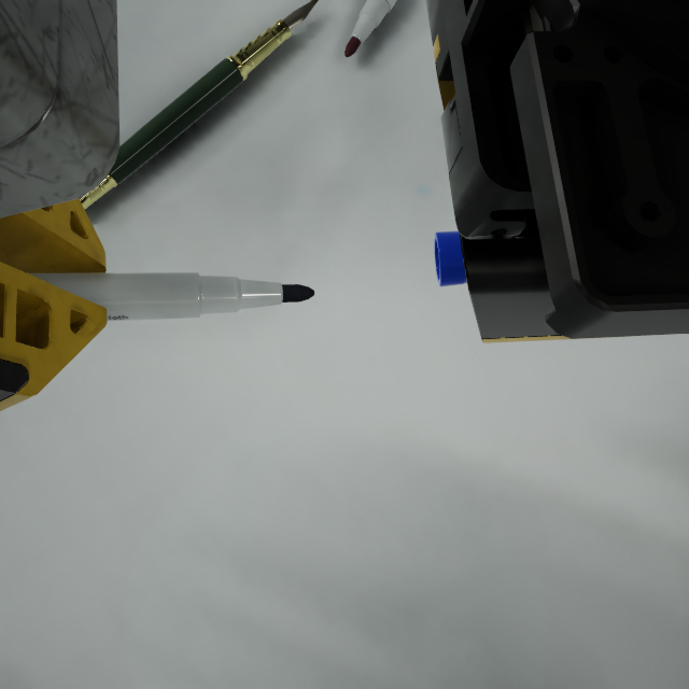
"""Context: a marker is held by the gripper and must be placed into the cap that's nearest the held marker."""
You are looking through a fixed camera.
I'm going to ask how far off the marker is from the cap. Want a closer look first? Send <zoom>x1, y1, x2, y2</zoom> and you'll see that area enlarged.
<zoom>120, 50, 500, 430</zoom>
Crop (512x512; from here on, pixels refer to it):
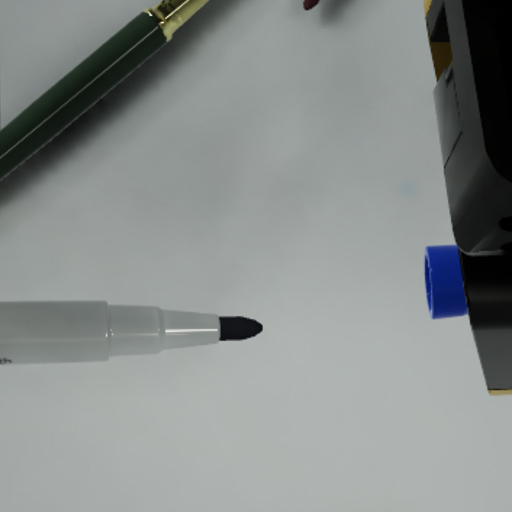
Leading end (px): (262, 327)
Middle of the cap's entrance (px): (428, 283)
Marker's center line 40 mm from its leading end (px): (46, 332)
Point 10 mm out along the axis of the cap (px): (375, 288)
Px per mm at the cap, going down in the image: 5.3
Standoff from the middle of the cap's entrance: 32 mm
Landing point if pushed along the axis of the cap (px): (430, 311)
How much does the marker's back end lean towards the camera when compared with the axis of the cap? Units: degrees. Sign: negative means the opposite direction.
15
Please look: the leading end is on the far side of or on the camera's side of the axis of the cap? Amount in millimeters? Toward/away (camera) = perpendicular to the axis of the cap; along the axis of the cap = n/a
Unclear from this view: somewhere between 10 mm to the camera's side and 4 mm to the far side. I'd look again from closer, or from another side.
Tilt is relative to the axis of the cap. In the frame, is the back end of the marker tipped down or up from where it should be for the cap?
up
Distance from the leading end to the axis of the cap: 5 mm
